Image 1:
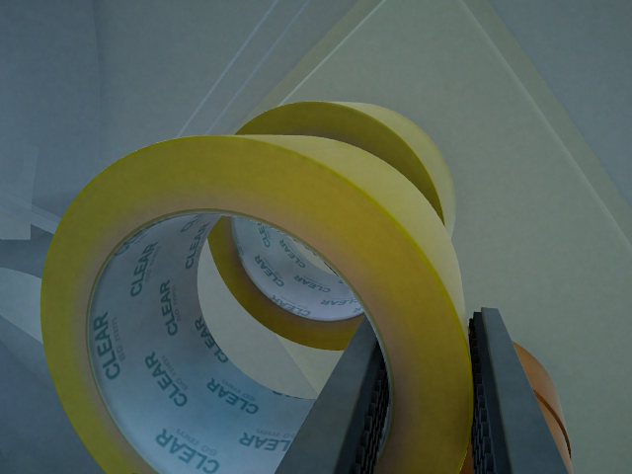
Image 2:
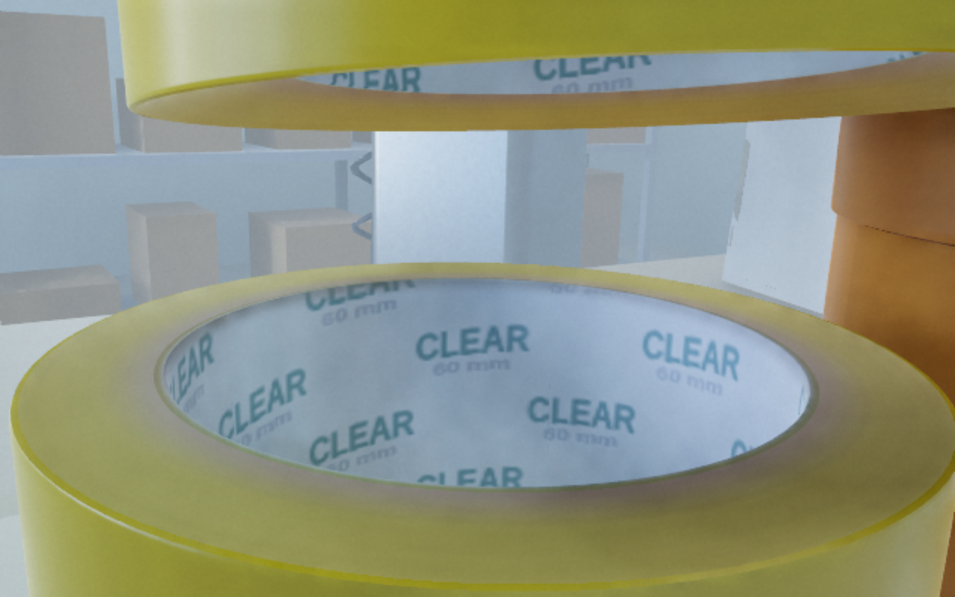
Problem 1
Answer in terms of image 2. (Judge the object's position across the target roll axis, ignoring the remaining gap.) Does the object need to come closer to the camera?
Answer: Yes.
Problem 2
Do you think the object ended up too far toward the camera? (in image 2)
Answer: No
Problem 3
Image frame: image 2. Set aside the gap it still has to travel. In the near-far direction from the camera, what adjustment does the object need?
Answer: Move it nearer the camera.
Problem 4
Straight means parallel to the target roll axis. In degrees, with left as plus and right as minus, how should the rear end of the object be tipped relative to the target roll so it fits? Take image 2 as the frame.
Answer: -3.1°
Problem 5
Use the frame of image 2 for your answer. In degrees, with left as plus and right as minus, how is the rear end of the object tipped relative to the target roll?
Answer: +3.1°
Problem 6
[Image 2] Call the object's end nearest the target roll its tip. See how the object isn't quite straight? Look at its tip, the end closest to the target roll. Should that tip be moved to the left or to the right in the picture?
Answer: Left
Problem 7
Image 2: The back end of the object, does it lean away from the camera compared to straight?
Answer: Yes
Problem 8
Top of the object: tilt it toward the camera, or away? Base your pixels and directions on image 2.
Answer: Toward
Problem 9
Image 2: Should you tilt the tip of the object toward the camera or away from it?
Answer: away
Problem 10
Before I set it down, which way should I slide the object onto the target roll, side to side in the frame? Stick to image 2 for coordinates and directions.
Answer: Left
